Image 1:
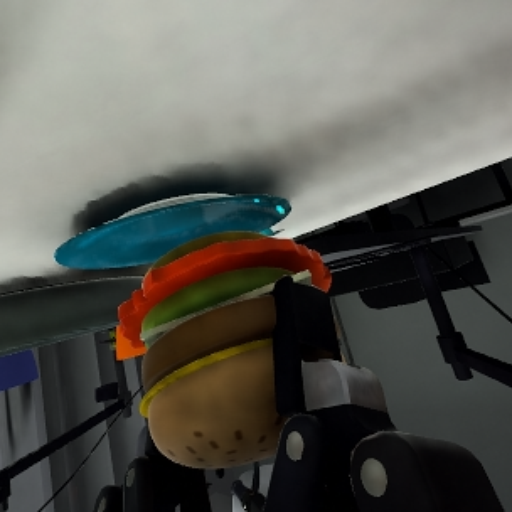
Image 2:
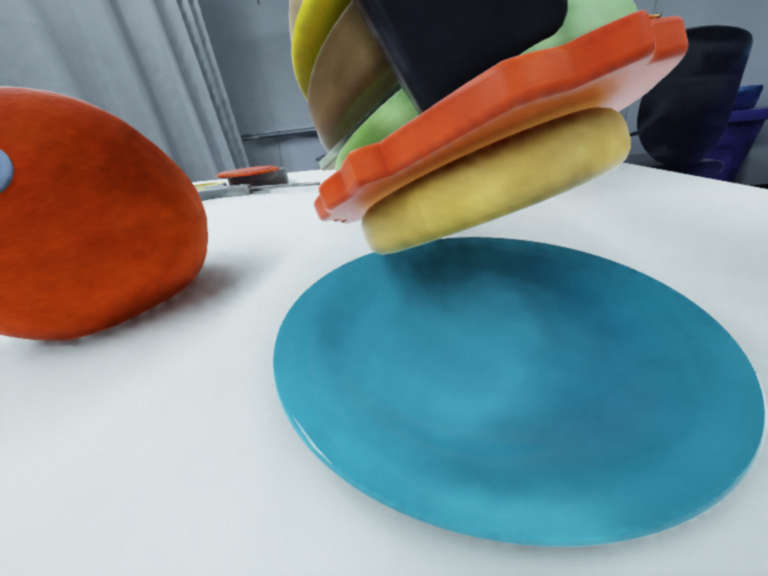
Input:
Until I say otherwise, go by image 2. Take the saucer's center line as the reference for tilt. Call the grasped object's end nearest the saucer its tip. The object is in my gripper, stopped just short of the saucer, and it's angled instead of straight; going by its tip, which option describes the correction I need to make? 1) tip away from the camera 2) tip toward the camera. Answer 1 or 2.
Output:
1

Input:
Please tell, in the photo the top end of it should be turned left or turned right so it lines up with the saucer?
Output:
right

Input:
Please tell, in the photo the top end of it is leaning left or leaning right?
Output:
left

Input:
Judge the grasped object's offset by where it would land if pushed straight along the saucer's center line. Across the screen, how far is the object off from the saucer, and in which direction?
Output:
3 mm to the right

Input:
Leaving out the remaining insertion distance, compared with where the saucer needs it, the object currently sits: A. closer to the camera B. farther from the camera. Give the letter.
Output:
B

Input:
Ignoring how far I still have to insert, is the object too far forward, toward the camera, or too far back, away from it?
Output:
It's too far back.

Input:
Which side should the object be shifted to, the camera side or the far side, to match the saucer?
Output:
The camera side, 12 mm.
